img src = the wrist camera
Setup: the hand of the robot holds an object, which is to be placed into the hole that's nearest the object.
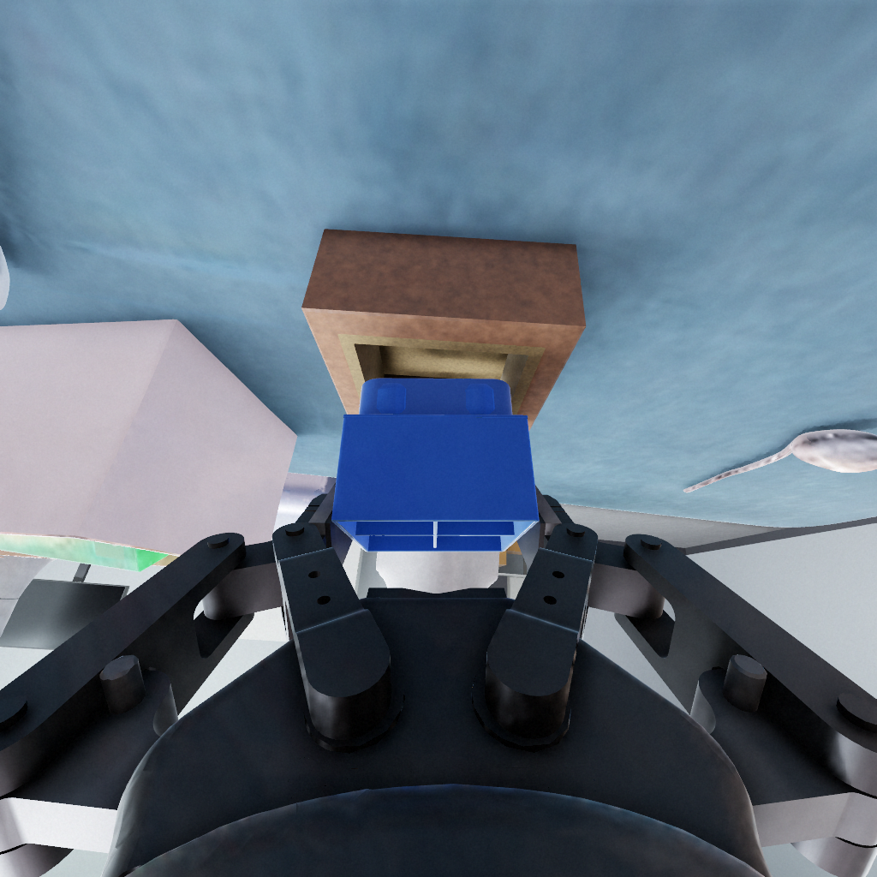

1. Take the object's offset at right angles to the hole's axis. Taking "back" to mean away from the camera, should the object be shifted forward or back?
back
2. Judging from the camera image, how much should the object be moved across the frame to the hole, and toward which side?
1.0 mm toward the right
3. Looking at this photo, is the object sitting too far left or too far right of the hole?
It's sitting too far left.
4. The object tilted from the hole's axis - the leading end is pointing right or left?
Left
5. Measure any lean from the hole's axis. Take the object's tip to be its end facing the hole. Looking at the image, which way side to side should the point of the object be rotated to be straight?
Right
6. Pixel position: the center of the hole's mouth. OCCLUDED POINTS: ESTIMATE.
(439, 395)
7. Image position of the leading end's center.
(435, 415)
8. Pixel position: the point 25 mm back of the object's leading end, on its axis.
(435, 468)
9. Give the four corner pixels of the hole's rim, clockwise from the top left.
(353, 343), (528, 355), (499, 431), (376, 423)
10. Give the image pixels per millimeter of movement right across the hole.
2.1
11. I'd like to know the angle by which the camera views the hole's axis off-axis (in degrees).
59°
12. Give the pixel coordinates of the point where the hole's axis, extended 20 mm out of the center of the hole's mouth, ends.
(436, 433)
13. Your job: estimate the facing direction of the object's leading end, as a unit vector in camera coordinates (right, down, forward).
[0.00, -0.91, 0.42]
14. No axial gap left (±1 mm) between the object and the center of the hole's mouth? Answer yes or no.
No
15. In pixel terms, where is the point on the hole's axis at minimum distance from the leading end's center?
(437, 419)
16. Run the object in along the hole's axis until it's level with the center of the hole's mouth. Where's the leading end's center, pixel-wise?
(437, 390)
